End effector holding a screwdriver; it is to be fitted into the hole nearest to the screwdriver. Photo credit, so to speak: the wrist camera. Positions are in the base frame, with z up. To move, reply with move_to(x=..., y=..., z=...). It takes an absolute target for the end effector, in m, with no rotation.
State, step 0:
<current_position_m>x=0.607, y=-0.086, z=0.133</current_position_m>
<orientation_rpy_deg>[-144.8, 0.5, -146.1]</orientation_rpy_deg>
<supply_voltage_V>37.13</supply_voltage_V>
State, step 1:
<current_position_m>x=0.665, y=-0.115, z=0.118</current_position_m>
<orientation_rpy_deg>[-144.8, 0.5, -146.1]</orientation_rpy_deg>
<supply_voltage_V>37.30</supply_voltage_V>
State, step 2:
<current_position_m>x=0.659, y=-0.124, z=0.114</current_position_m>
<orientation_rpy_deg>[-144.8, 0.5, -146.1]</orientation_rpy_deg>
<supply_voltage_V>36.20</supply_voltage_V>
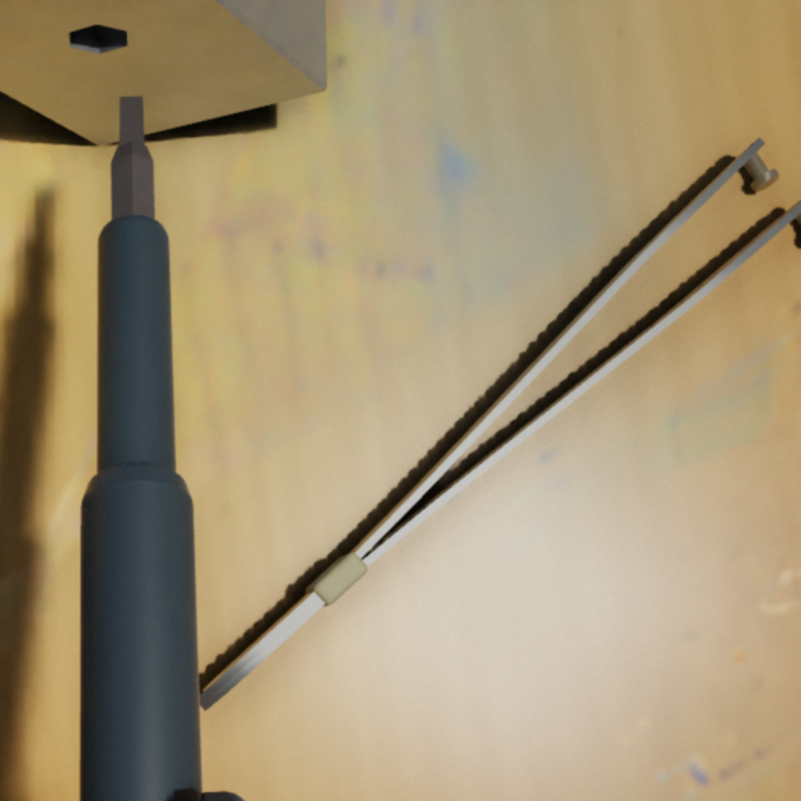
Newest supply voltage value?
36.20 V
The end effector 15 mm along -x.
move_to(x=0.644, y=-0.124, z=0.114)
